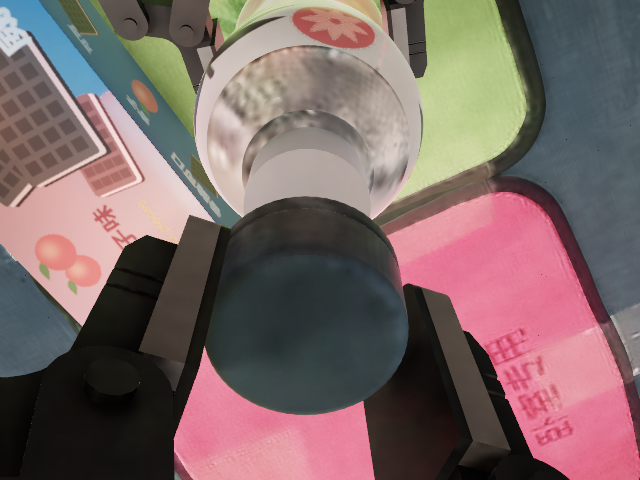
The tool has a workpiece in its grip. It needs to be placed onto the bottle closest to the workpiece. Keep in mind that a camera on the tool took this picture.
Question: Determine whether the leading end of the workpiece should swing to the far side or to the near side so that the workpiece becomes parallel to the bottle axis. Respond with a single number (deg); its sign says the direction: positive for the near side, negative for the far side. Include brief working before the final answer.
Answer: Leading end at x=305, y=278
10 mm back along its center line: x=306, y=313
If it were straight, that would be at x=305, y=310
The difference has a component of 2.4 px to the far side
At about 5.39 px/mm, that's 2.4 / 5.39 = 0.4 mm
Its back end leans asin(0.4 / 10) = 2° that way, so its leading end points to the near side
=> -2
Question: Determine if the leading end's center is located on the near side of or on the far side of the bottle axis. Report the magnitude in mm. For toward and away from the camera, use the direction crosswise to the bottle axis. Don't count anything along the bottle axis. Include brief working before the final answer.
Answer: Leading end at x=305, y=278, bottle at x=307, y=209
Gap along the axis ≈ 29.6 mm
Pushed straight on, it lands at x=306, y=209
Its miss has a component of 0.3 px to the near side
Scale that way ≈ 4.34 px/mm
Offset = 0.3 / 4.34 = 0.1 mm
=> 0.1 mm to the near side
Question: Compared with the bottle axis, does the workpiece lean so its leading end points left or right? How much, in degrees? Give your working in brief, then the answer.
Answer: Leading end at x=305, y=278
10 mm back along its center line: x=306, y=313
If it were straight, that would be at x=305, y=310
The difference has a component of 0.7 px right
At about 6.36 px/mm, that's 0.7 / 6.36 = 0.1 mm
Its back end leans asin(0.1 / 10) = 1° that way, so its leading end points left
=> 1° left
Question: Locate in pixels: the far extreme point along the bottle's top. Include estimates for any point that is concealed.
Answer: x=306, y=266
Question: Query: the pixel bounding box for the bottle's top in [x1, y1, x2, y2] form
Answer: [243, 148, 370, 265]
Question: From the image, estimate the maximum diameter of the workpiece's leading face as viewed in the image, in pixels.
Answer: 186
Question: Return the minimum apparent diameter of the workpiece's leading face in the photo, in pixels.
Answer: 157
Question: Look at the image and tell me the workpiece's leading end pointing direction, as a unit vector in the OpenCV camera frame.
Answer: [-0.02, -0.48, 0.87]
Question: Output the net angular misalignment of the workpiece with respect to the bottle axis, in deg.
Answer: 3
